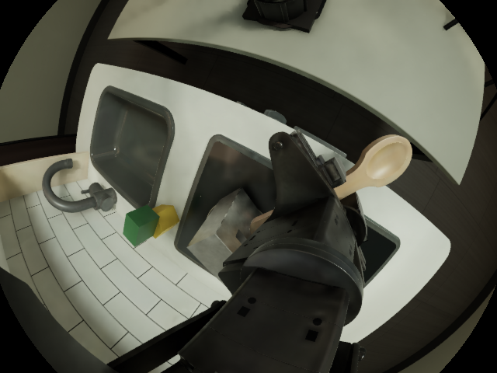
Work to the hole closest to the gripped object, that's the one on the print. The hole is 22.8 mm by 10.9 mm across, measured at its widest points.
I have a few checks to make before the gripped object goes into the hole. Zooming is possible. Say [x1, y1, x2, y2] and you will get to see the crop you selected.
[210, 210, 310, 310]
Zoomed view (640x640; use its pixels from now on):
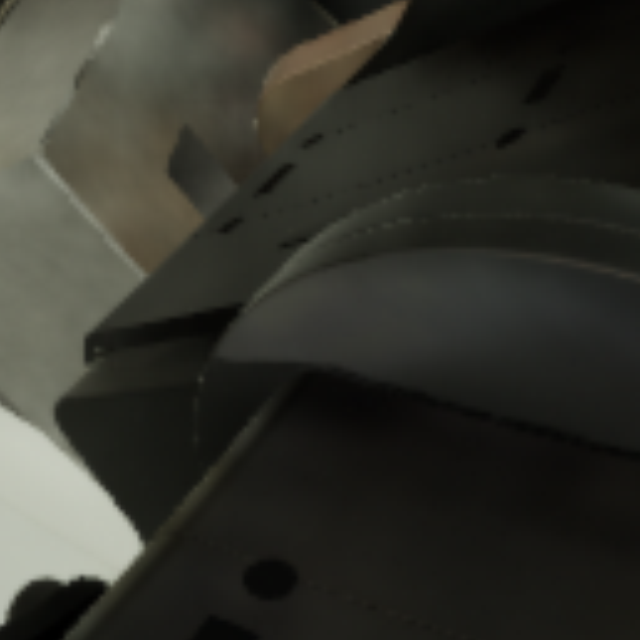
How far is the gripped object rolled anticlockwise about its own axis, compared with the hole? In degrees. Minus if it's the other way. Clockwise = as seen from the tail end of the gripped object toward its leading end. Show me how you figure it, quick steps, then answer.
Across its leading end, its midline runs from (250, 114) to (294, 167)
Matched to the hole, that would run from (250, 113) to (294, 168)
So it's rolled about 1° anticlockwise
Answer: 1
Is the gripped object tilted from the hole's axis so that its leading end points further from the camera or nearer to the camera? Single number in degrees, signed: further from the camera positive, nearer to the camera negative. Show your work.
Leading end at (272, 141)
10 mm back along its center line: (333, 113)
If it were straight, that would be at (333, 113)
The difference has a component of 0.5 px nearer to the camera
At about 2.97 px/mm, that's 0.5 / 2.97 = 0.2 mm
Its tail end leans asin(0.2 / 10) = 1° that way, so its leading end points further from the camera
Answer: 1
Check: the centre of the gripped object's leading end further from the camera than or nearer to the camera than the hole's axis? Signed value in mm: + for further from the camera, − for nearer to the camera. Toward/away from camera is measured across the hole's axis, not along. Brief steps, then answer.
Leading end at (272, 141), hole at (226, 207)
Gap along the axis ≈ 4.9 mm
Pushed straight in, it lands at (244, 154)
Its miss has a component of 38.2 px further from the camera
Scale that way ≈ 3.6 px/mm
Offset = 38.2 / 3.6 = 10.6 mm
Answer: 10.6
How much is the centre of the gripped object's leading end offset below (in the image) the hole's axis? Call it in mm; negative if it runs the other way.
-5.6
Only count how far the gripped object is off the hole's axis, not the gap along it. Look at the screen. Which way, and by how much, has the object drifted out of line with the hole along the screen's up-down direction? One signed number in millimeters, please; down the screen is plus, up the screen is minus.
-5.6 mm
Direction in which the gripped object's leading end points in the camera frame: [-0.80, 0.47, 0.37]
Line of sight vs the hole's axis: 60°
